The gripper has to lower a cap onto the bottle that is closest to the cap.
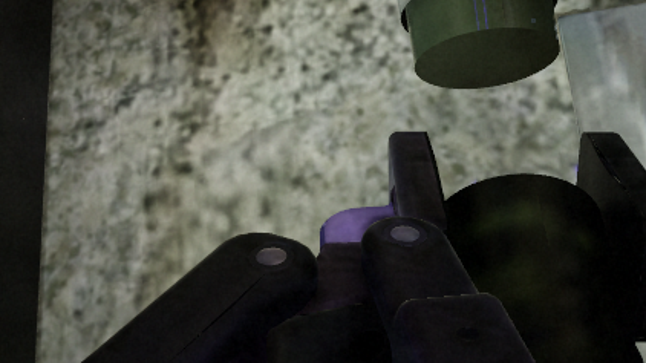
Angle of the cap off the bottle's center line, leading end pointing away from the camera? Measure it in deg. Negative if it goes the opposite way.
27

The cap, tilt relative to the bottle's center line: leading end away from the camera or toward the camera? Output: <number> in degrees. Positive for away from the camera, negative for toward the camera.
27

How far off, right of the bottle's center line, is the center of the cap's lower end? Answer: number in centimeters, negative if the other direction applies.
-0.02

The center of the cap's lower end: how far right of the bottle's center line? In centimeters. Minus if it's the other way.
-0.02
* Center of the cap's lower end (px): (513, 235)
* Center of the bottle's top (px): (486, 60)
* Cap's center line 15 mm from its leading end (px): (526, 307)
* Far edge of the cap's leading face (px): (522, 287)
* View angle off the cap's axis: 51°
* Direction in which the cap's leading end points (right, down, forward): [0.00, -0.65, 0.76]

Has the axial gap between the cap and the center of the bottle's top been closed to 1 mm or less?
No
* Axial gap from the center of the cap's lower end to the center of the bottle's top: 3.32 cm
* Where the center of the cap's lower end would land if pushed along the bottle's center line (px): (485, 61)
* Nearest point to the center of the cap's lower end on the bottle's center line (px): (514, 234)
